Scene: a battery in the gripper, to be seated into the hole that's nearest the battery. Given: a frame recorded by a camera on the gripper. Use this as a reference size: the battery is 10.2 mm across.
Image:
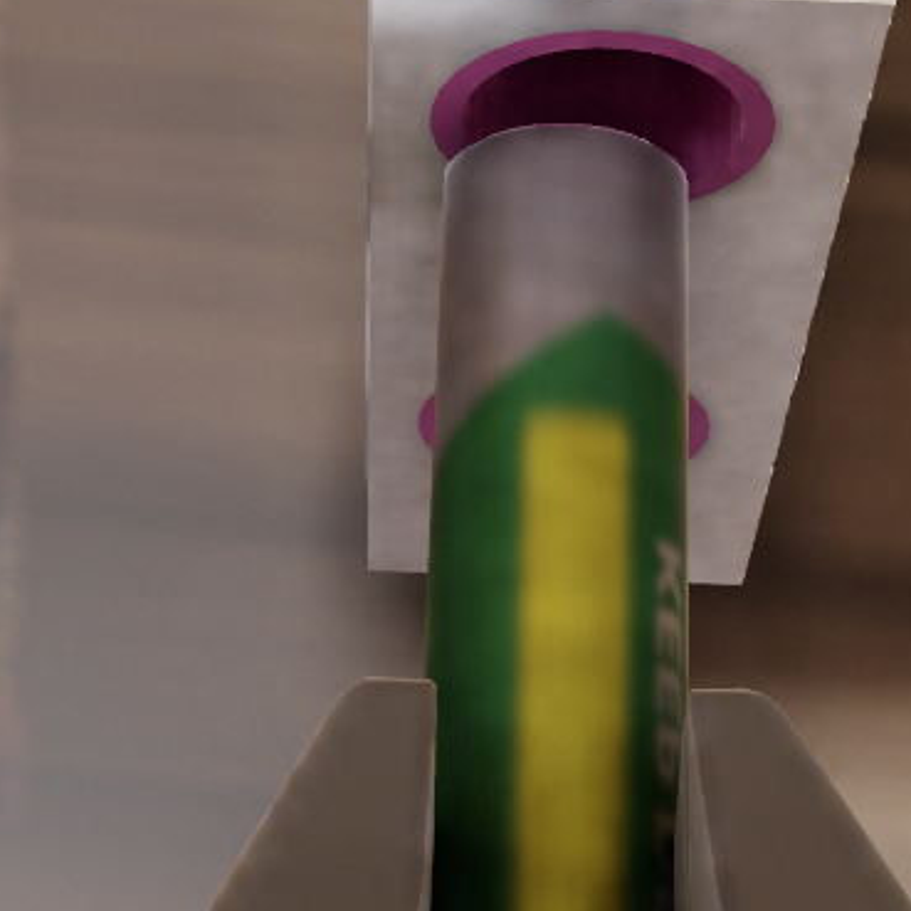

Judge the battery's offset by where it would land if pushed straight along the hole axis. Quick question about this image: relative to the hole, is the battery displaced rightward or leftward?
It's displaced leftward.

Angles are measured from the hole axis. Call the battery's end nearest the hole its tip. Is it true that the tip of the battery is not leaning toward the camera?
No

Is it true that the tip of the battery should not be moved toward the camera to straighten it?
Yes

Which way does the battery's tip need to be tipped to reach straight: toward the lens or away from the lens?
Away from the lens, by 5°.

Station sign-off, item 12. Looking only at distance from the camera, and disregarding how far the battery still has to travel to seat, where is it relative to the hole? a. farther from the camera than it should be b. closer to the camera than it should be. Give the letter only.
a

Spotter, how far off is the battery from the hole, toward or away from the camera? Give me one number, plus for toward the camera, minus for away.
-2.3 mm
